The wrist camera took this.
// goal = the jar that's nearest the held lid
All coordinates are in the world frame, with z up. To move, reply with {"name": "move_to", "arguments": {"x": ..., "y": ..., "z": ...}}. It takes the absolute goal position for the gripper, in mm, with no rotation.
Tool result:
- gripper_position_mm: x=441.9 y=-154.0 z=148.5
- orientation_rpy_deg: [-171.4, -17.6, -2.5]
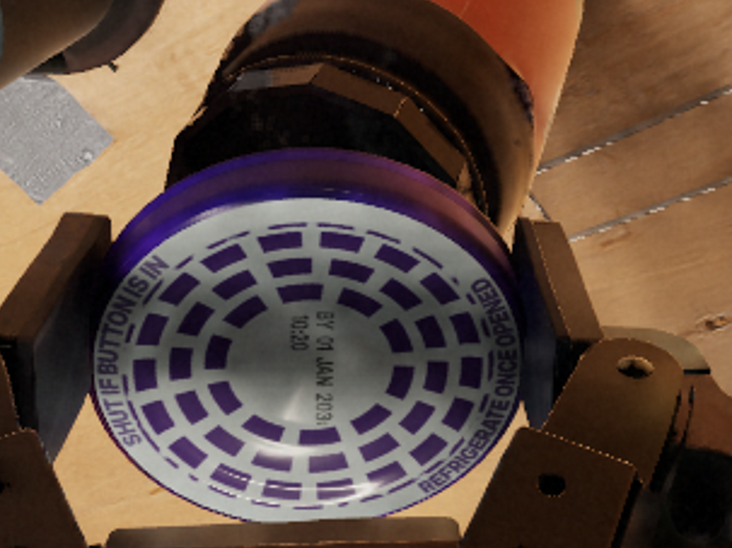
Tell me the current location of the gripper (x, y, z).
x=441.9 y=-154.0 z=148.5
